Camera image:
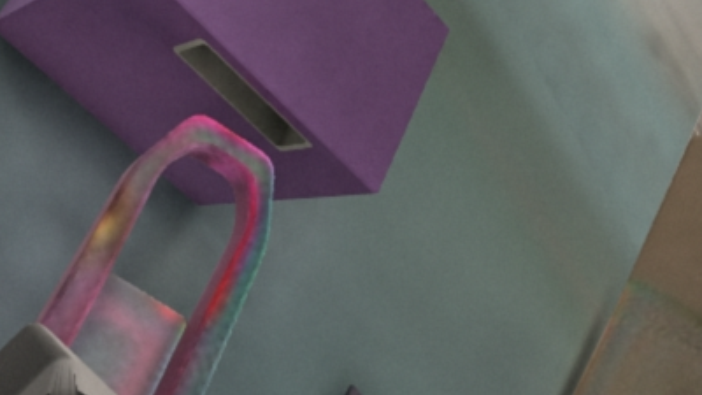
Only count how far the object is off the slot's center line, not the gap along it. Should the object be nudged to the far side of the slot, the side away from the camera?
Yes
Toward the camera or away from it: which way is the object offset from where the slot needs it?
Toward
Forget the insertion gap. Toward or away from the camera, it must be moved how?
Away from the camera
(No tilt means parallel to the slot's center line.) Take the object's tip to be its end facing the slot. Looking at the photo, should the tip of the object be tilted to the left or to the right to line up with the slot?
To the right.
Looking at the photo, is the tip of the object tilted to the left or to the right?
To the left.
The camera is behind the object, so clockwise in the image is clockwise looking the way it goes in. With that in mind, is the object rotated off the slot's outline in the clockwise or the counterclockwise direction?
It's rotated off in the counterclockwise direction.
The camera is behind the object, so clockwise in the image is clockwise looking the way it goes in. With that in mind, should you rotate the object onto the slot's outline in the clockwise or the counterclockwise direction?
Rotate it in the clockwise direction.
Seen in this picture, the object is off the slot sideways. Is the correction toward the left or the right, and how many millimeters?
Toward the left, 1.5 mm
